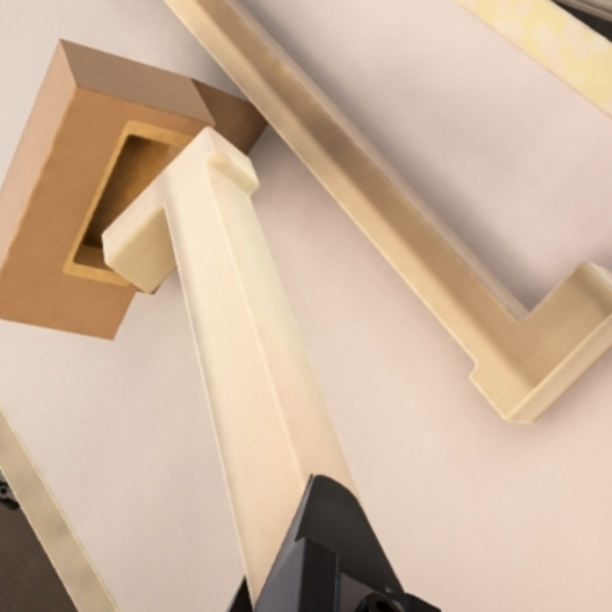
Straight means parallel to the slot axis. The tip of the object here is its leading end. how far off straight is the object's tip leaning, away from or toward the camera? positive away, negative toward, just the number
+7°

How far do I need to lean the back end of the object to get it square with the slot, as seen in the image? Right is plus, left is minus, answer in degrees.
5°

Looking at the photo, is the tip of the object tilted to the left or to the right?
To the right.

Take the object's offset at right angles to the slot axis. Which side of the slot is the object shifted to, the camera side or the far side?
The camera side, 10.7 mm.

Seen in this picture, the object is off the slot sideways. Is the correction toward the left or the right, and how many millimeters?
Toward the left, 13.0 mm

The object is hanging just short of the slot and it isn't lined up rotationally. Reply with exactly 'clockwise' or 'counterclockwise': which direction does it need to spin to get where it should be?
counterclockwise

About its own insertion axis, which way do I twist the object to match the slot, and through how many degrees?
Counterclockwise, through 20 degrees.

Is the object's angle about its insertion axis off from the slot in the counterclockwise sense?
No.

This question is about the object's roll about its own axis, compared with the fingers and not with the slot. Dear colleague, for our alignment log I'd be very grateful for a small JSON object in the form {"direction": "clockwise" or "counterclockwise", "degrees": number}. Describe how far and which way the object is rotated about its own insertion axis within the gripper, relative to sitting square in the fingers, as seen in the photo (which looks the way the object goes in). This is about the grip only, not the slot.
{"direction": "clockwise", "degrees": 15}

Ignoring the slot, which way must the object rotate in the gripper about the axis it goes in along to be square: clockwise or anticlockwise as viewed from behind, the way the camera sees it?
anticlockwise

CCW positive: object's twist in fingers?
-15°
